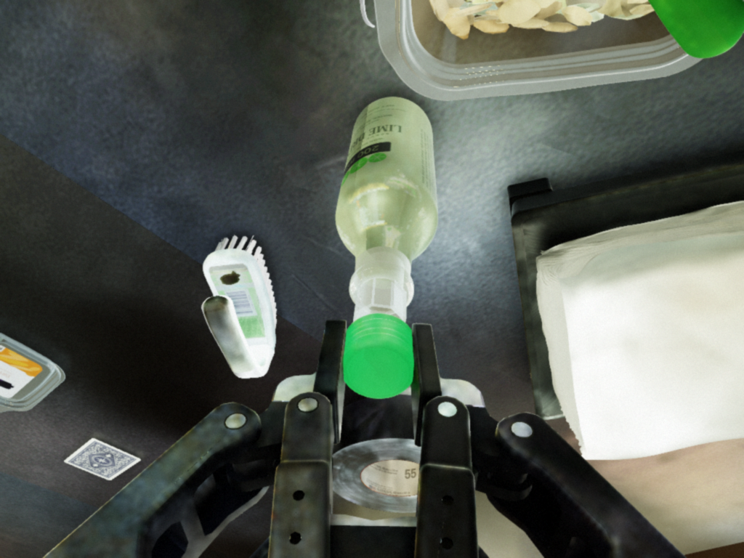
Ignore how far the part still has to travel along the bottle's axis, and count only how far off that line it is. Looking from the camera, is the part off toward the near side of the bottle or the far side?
Far side
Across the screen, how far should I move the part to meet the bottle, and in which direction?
0.7 mm to the left
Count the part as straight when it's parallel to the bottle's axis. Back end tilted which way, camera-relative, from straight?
Toward the camera.
